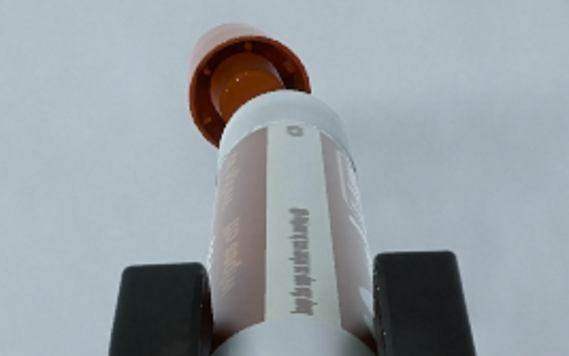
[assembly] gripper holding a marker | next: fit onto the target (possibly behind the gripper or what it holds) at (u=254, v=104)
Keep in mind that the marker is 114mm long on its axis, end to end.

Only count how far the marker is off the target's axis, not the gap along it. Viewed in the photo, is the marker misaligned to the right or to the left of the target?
Right

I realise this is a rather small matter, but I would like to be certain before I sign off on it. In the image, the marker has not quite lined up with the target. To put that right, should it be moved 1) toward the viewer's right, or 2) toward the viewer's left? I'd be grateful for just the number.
2

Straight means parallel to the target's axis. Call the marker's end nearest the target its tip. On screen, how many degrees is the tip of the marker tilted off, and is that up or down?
2°, up

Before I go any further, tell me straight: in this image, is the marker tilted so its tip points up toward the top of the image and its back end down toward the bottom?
Yes

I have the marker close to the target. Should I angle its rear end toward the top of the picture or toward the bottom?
Top

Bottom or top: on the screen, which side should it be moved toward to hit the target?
top

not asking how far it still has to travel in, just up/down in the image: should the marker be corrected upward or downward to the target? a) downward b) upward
b

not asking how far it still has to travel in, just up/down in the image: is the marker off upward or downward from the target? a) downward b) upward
a

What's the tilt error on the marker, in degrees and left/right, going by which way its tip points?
7° right

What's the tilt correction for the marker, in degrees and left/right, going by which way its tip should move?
7° left
